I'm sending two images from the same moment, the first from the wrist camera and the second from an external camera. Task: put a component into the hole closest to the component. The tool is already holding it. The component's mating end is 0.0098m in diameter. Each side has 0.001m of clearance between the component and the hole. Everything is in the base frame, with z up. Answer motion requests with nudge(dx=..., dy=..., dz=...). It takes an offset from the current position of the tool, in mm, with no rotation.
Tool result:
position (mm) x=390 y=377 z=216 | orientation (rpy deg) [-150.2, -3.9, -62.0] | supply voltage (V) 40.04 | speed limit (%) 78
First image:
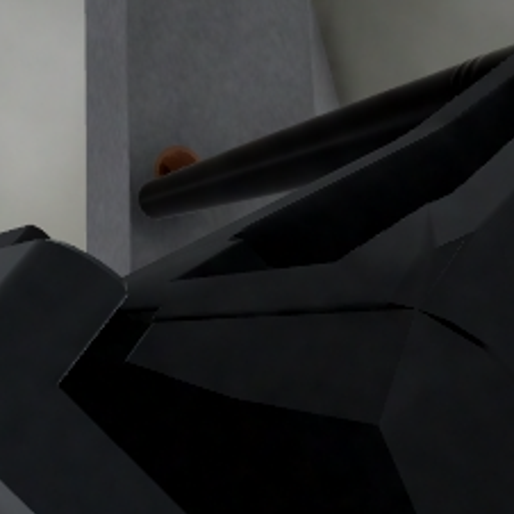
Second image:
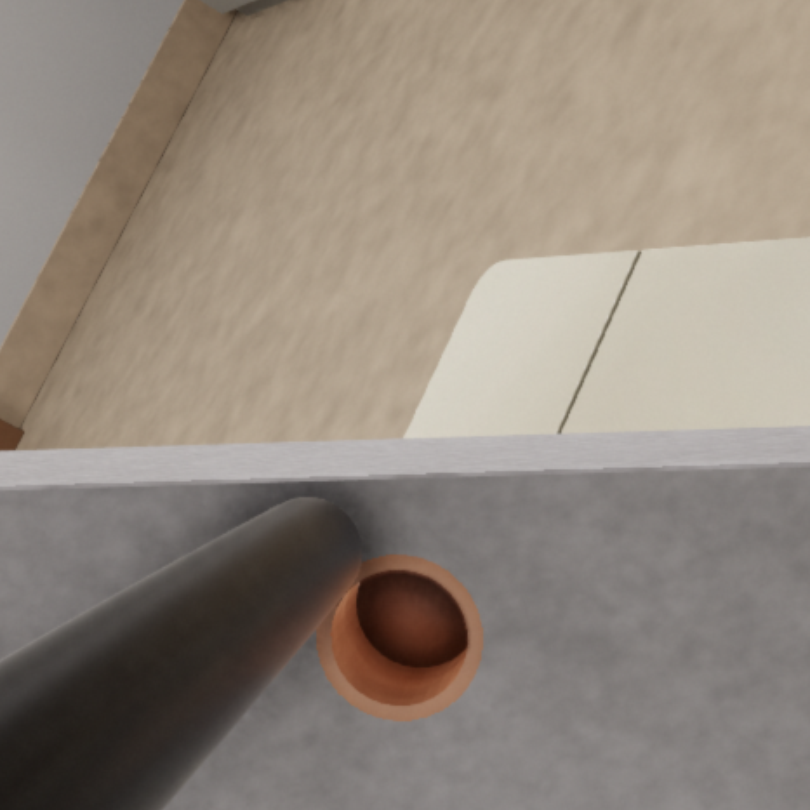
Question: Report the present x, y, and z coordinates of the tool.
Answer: x=390 y=377 z=216
